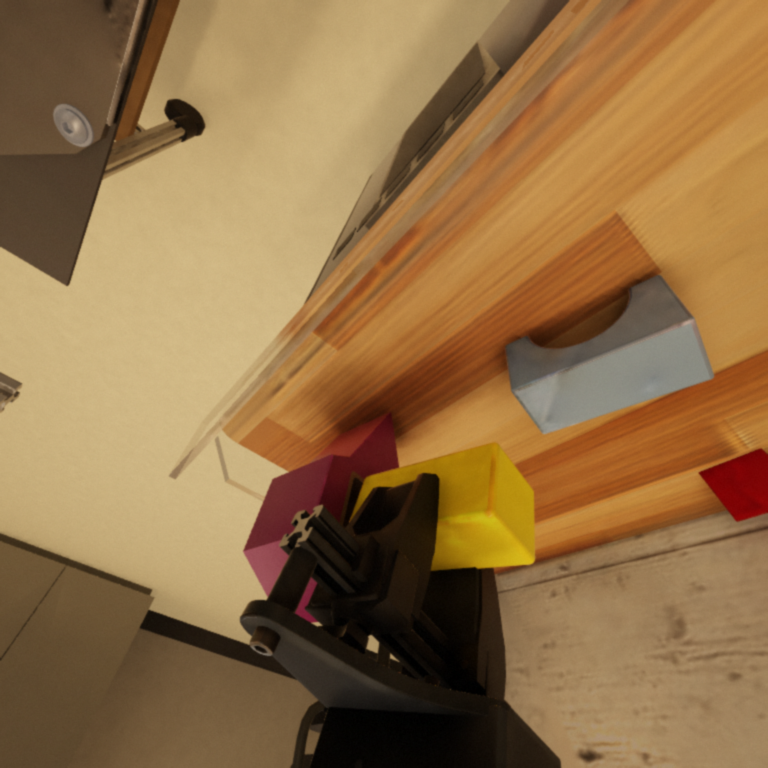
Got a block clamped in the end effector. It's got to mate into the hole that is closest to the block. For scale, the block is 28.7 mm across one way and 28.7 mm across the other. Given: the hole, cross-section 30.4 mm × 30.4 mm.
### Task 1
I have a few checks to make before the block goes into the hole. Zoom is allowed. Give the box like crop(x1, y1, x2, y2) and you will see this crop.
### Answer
crop(290, 410, 550, 670)
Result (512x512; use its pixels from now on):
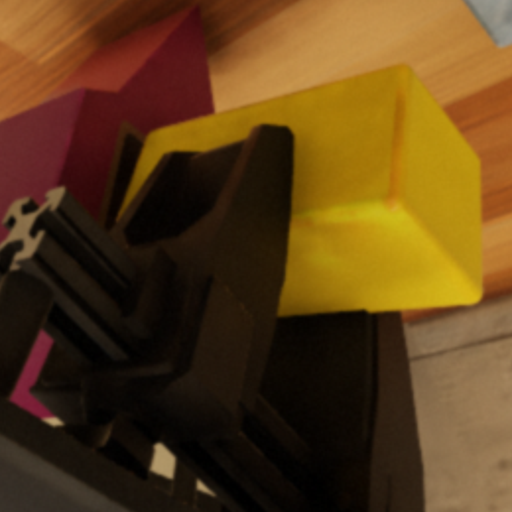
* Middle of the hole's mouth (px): [159, 229]
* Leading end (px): [168, 226]
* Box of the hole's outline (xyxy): [94, 129, 212, 335]
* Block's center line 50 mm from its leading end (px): [388, 187]
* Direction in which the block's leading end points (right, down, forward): [-0.76, 0.33, 0.56]
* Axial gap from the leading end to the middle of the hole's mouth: 2.3 mm
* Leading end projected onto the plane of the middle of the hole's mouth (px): [159, 229]
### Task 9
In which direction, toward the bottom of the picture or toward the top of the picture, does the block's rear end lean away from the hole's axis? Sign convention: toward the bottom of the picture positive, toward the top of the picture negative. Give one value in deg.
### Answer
4
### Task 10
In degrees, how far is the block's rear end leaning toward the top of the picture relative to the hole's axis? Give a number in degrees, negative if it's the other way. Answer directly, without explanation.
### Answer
-4
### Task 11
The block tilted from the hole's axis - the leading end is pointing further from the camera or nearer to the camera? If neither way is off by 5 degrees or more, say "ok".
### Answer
ok
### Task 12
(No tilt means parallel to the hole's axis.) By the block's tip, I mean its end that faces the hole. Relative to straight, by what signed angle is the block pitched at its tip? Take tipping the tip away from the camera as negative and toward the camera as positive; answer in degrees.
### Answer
-3°
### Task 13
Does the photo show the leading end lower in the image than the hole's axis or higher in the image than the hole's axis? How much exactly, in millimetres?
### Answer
Higher, 0.2 mm
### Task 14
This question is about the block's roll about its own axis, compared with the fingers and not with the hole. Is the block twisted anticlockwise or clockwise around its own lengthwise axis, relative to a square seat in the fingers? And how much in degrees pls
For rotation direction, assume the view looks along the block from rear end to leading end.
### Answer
Anticlockwise, 6 degrees
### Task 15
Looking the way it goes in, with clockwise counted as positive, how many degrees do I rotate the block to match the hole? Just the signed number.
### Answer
-5
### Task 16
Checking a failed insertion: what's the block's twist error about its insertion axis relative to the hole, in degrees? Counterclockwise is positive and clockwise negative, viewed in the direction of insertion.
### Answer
-5°
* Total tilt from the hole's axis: 5 degrees
